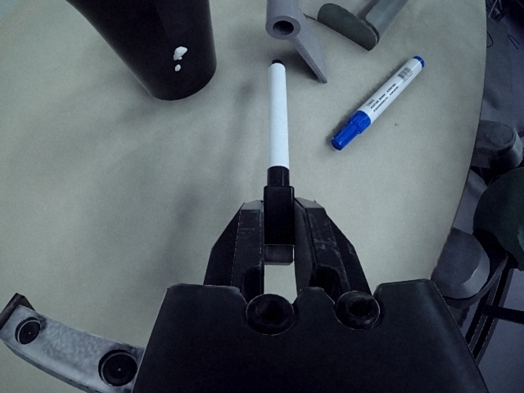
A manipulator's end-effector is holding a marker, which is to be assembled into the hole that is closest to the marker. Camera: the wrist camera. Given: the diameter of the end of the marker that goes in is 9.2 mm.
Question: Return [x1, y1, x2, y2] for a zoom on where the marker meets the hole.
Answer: [220, 0, 340, 120]
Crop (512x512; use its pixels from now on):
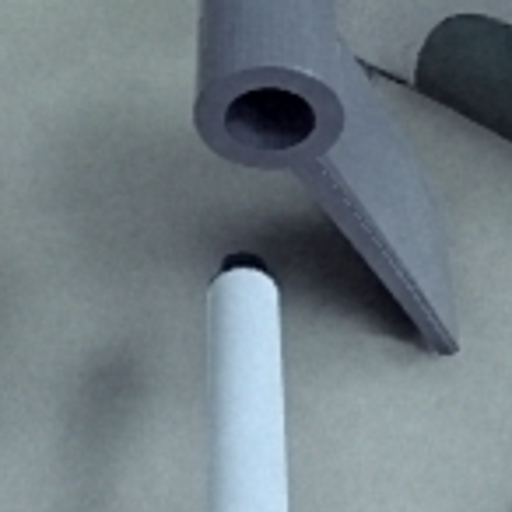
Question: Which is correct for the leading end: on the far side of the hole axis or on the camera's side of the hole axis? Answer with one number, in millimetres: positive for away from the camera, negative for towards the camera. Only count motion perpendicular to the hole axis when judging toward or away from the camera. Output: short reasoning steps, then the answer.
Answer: Leading end at [242, 270], hole at [269, 120]
Gap along the axis ≈ 15.0 mm
Pushed straight in, it lands at [241, 195]
Its miss has a component of 75.3 px away from the camera
Scale that way ≈ 4.89 px/mm
Offset = 75.3 / 4.89 = 15.4 mm
Answer: 15.4
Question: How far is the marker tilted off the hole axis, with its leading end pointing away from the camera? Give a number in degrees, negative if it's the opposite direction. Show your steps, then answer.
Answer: If it were straight, the marker would be seen about 50° from end-on
It's seen about 38° from end-on
Its rear end leans 50 - 38 = 12° towards the camera, so its leading end points away from the camera
Answer: 12
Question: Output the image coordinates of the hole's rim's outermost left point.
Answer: [224, 120]
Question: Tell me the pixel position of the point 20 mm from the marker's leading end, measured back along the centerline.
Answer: [244, 366]
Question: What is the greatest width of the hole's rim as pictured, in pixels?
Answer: 91
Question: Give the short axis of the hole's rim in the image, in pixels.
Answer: 62
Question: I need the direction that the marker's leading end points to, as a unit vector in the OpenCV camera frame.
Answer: [0.02, -0.93, 0.37]
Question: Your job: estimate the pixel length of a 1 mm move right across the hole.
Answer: 7.6
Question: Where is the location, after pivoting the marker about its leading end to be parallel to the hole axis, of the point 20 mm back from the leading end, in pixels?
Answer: [242, 386]
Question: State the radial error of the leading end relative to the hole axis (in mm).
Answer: 15.9
